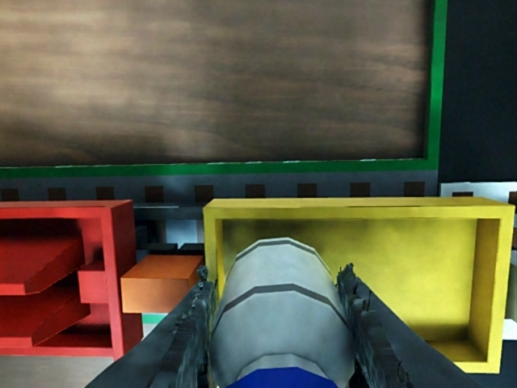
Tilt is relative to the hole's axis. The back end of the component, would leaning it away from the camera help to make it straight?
No

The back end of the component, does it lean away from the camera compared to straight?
Yes

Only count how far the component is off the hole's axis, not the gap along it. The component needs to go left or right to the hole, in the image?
Right

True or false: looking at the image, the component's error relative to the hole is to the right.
False

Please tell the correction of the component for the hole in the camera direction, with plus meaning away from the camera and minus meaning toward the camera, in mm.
+9.6 mm

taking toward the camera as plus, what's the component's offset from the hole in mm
+9.6 mm

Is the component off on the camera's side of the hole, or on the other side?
the camera's side
